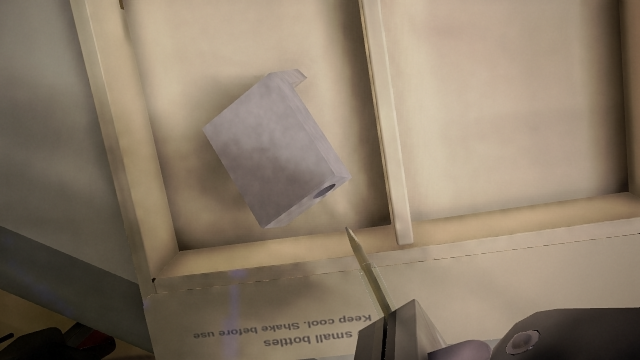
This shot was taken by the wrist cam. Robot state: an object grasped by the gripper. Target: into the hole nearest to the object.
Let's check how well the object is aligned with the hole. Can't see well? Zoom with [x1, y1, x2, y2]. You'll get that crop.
[250, 120, 460, 330]
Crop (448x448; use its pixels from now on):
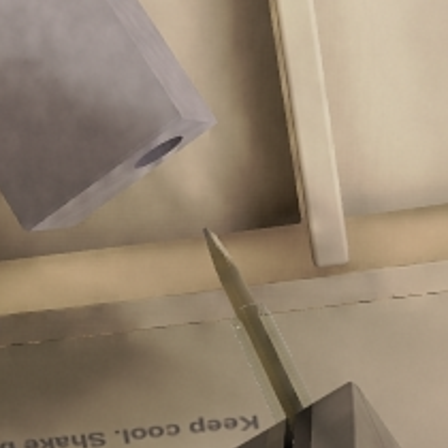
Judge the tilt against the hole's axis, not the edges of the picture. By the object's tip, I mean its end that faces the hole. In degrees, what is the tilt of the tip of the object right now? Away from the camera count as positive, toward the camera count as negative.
+27°
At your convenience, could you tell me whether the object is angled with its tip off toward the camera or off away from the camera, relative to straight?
Away
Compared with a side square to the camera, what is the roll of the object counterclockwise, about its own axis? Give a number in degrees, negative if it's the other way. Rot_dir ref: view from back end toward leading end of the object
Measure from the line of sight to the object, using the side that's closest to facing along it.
18
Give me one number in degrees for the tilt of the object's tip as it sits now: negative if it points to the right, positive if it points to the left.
-6°
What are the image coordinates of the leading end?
(209, 231)
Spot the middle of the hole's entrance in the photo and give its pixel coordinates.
(158, 152)
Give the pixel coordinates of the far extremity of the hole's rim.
(161, 157)
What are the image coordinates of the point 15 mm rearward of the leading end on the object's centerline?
(254, 328)
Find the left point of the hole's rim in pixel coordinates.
(134, 167)
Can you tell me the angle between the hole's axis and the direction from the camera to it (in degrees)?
78
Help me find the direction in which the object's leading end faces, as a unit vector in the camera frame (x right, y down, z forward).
[-0.33, -0.70, 0.64]
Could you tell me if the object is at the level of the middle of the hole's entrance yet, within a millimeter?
No
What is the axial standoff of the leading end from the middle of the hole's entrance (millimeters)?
12.0
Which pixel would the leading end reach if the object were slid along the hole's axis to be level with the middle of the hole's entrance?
(158, 152)
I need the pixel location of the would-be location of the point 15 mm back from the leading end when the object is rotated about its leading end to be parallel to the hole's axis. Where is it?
(274, 334)
